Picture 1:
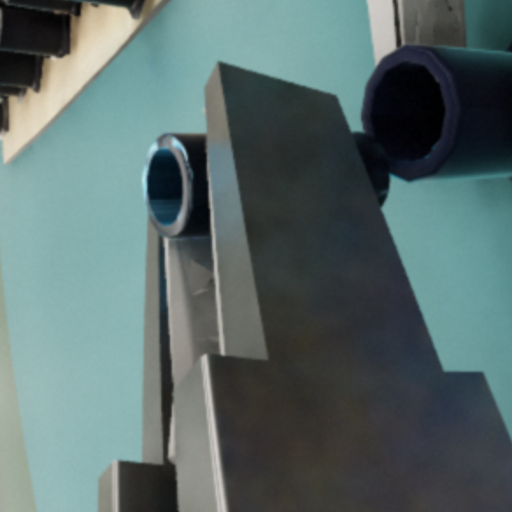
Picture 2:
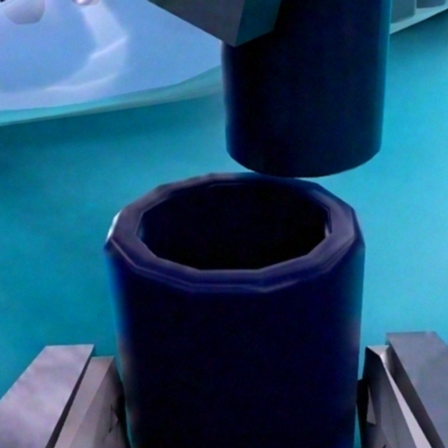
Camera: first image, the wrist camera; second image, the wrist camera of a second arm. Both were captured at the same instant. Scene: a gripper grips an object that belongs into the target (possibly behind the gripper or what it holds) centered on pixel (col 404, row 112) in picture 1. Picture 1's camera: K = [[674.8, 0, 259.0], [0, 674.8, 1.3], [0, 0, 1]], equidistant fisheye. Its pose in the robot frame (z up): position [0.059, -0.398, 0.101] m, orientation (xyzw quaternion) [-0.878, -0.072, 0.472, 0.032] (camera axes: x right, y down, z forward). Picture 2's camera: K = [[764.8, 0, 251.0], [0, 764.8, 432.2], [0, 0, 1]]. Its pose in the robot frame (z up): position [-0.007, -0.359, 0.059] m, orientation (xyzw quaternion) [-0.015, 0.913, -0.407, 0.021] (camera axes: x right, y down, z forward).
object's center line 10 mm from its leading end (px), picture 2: [303, 12]
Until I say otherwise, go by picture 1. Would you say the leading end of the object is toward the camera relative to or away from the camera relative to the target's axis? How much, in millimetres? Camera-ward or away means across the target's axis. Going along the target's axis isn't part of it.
away, 7.7 mm
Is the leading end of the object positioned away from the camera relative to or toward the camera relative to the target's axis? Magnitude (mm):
away, 7.7 mm
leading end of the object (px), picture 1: [360, 175]
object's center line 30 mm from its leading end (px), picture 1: [171, 186]
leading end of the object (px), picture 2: [303, 149]
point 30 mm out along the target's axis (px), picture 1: [212, 105]
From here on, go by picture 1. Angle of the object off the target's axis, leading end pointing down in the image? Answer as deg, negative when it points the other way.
-1
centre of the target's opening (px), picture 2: [234, 221]
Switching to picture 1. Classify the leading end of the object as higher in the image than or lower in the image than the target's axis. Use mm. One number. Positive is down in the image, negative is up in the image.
8.6
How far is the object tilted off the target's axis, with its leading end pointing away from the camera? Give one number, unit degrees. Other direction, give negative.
1
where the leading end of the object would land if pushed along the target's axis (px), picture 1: [366, 175]
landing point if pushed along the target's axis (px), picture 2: [303, 162]
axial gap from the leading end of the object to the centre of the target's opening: 1.1 mm
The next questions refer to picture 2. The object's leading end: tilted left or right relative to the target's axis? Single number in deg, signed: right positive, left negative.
1
